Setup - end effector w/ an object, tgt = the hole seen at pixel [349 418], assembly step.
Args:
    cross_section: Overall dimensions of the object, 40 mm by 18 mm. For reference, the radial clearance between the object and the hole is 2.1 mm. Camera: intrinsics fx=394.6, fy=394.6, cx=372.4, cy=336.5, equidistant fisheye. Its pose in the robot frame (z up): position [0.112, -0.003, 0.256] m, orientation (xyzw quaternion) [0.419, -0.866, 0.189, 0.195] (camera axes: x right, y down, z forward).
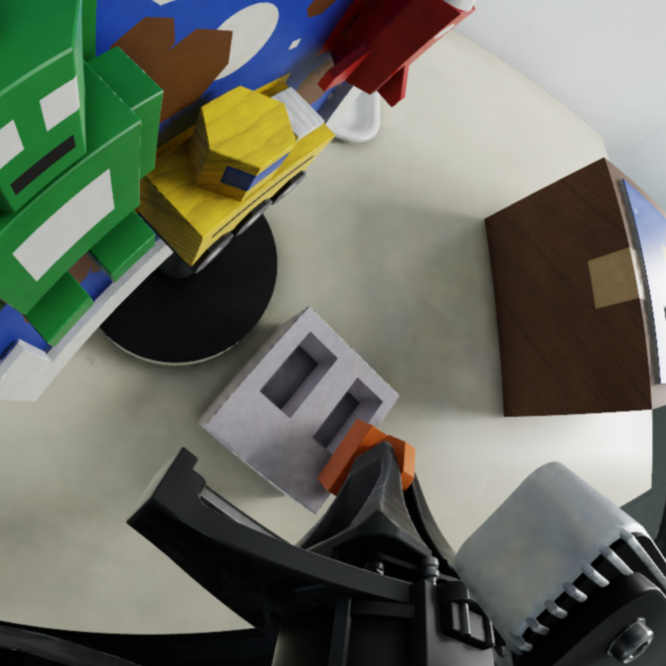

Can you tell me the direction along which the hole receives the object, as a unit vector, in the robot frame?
[0.00, 0.00, -1.00]
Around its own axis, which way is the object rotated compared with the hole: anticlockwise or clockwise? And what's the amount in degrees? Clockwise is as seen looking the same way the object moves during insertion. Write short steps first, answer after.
Across its leading end, its midline runs from (329, 486) to (369, 426)
Matched to the hole, that would run from (326, 484) to (372, 429)
So it's rolled about 7° anticlockwise
Final answer: Anticlockwise, 7°
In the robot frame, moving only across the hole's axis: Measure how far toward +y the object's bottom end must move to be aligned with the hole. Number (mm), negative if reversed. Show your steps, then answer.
Move toward the bottom of the picture ≈ -21.1 mm, along [-0.65, 0.76, 0.00]
Move away from the viewer ≈ 0.1 mm, along [-0.76, -0.65, 0.00]
y: -21.1 × 0.76 + 0.1 × -0.65 = -16.1 mm
Final answer: -16.1
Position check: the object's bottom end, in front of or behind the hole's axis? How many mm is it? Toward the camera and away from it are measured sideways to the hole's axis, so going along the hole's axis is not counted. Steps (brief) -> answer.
Leading end at (349, 456), hole at (349, 418)
Gap along the axis ≈ 6.6 mm
Pushed straight in, it lands at (344, 455)
Its miss has a component of 0.2 px toward the viewer
Scale that way ≈ 1.59 px/mm
Offset = 0.2 / 1.59 = 0.1 mm
Final answer: In front, 0.1 mm
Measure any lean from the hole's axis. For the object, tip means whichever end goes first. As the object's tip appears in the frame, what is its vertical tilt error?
Tip tilted up
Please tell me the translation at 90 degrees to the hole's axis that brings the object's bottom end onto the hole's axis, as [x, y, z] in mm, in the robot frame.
[13.6, -16.1, 0.0]
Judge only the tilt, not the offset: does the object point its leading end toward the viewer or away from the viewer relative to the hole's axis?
Away
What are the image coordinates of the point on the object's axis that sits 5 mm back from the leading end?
(352, 458)
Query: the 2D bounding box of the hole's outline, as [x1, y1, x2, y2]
[312, 377, 383, 461]
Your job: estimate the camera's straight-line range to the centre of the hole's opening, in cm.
22.6 cm
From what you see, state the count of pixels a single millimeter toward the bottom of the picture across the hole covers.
1.7
